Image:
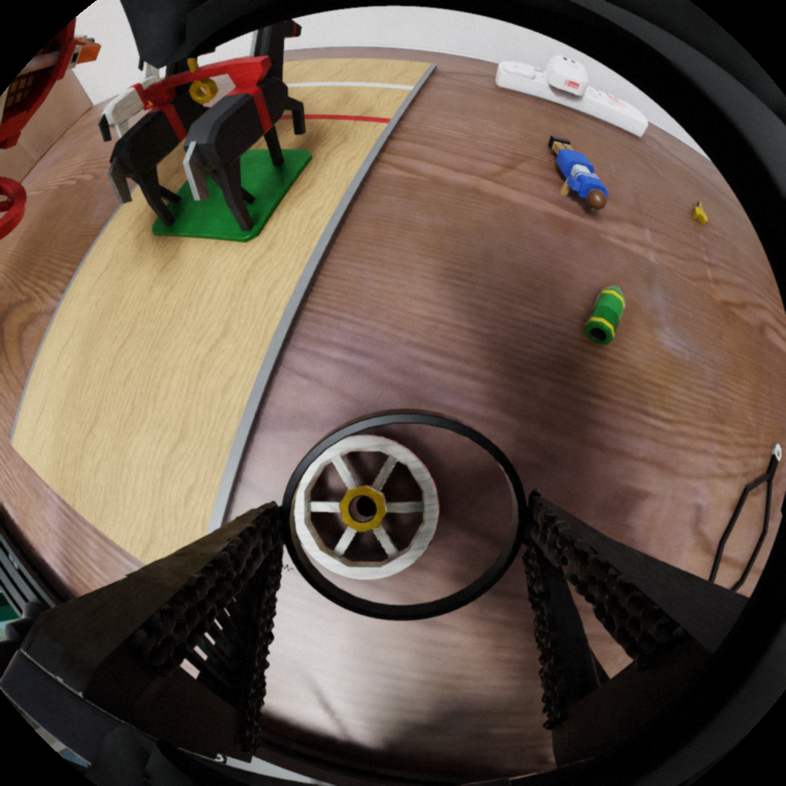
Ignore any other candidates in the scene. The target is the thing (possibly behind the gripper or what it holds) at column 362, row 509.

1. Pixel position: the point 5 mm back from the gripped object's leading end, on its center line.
(405, 534)
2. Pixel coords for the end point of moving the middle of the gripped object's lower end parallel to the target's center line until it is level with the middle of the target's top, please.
(402, 514)
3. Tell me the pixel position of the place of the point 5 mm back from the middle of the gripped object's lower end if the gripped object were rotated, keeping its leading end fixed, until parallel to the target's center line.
(404, 528)
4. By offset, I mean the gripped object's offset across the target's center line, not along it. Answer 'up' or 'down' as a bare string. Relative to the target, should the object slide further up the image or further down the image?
up
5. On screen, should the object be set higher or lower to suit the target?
higher
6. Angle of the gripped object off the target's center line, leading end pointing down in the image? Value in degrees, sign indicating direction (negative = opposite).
-25
